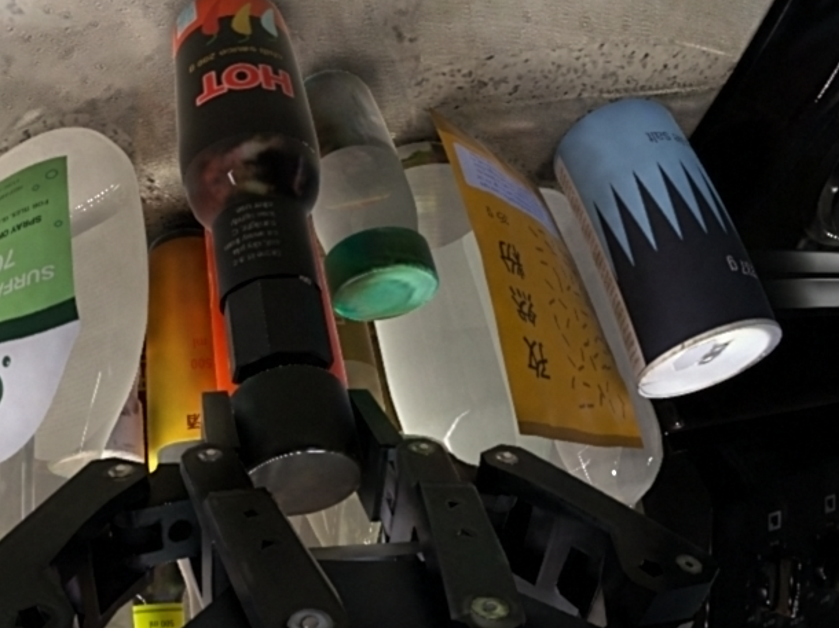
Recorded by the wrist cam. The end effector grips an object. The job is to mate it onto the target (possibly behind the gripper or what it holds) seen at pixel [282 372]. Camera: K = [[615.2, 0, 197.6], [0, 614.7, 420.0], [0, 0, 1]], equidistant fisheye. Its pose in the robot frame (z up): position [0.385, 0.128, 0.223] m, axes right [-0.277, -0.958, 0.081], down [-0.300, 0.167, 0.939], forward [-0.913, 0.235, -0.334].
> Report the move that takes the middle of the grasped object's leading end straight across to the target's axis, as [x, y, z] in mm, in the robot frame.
[3.8, -0.4, 0.0]

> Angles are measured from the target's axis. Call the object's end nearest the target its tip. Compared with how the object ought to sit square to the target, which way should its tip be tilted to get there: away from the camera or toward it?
Toward it

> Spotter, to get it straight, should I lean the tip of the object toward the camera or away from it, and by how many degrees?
Toward the camera, 18°

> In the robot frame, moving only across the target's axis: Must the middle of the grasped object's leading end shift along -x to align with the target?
no

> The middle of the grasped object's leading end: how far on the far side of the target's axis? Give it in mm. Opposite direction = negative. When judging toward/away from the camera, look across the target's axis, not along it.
3.8

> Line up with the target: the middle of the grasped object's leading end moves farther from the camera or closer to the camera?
closer

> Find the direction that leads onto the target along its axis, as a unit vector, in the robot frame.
[0.00, 0.00, -1.00]

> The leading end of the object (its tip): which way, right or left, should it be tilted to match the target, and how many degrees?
Right, 2°

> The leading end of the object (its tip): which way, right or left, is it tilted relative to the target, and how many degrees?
Left, 2°
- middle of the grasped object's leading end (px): (286, 406)
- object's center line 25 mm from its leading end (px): (300, 484)
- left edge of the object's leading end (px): (224, 417)
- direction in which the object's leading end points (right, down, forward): [-0.06, -0.79, 0.61]
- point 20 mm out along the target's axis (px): (291, 442)
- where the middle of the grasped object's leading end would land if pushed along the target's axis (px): (282, 377)
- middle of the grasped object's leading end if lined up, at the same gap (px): (286, 401)
